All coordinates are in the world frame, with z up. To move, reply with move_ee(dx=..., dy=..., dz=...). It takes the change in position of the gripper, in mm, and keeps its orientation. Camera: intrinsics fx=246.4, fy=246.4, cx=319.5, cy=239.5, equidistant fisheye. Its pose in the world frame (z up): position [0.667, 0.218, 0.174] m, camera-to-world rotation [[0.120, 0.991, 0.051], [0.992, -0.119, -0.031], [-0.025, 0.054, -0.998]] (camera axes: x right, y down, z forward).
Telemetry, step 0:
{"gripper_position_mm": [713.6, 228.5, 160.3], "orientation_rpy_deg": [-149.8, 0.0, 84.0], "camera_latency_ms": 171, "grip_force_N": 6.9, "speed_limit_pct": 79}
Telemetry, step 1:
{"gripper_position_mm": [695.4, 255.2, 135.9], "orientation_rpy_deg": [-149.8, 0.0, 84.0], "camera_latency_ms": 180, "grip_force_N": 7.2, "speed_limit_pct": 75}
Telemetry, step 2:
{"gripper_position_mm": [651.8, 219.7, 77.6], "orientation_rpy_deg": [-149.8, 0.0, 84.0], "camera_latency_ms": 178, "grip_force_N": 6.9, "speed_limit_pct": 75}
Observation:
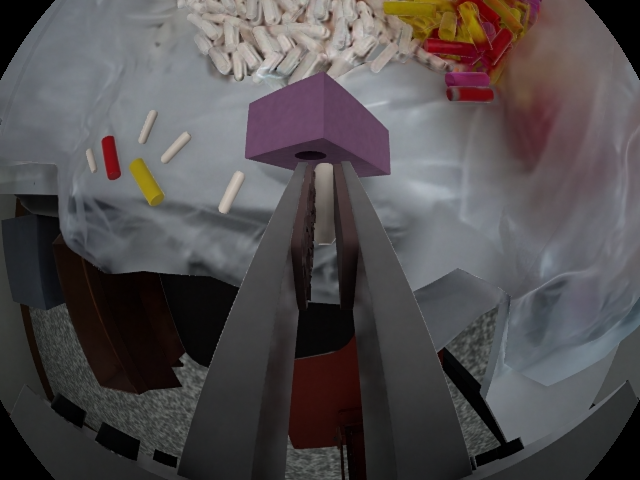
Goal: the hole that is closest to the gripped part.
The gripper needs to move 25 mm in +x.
move_ee(dx=25.0, dy=0.0, dz=0.0)
